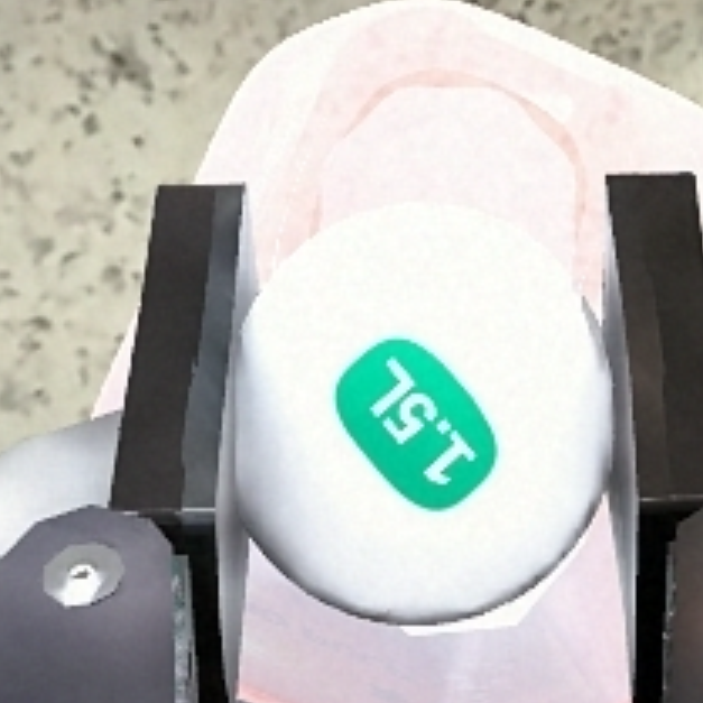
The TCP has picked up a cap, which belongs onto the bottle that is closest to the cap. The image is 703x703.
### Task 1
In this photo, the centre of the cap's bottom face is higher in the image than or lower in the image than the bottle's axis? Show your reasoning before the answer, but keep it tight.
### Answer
Leading end at [423, 390], bottle at [453, 501]
Gap along the axis ≈ 22.1 mm
Pushed straight on, it lands at [425, 350]
Its miss has a component of 151.1 px toward the top of the picture
Scale that way ≈ 10.75 px/mm
Offset = 151.1 / 10.75 = 14.1 mm
So: higher
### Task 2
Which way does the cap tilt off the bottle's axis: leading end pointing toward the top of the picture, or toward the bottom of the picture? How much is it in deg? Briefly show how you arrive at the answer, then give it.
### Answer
Leading end at [423, 390]
20 mm back along its center line: [418, 426]
If it were straight, that would be at [420, 436]
The difference has a component of 10.0 px toward the top of the picture
At about 13.54 px/mm, that's 10.0 / 13.54 = 0.7 mm
Its tail end leans asin(0.7 / 20) = 2° that way, so its leading end points toward the bottom of the picture
So: down, 2°
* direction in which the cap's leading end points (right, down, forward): [-0.04, 0.08, 1.00]
